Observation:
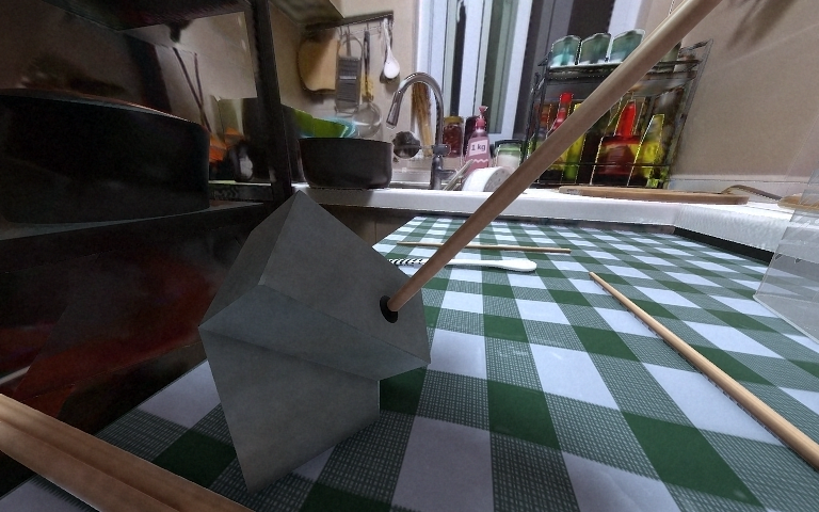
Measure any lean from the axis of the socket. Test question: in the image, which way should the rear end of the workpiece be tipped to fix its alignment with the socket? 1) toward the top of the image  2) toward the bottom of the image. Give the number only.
2

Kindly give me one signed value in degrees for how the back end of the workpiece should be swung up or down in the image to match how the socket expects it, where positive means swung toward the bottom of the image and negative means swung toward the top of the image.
+17.9°

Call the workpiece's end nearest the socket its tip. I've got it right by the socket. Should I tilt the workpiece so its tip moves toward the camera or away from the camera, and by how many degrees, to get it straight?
Tip away from the camera, 6.7°

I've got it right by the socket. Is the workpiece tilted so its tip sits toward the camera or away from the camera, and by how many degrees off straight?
Tip toward the camera, 6.7°
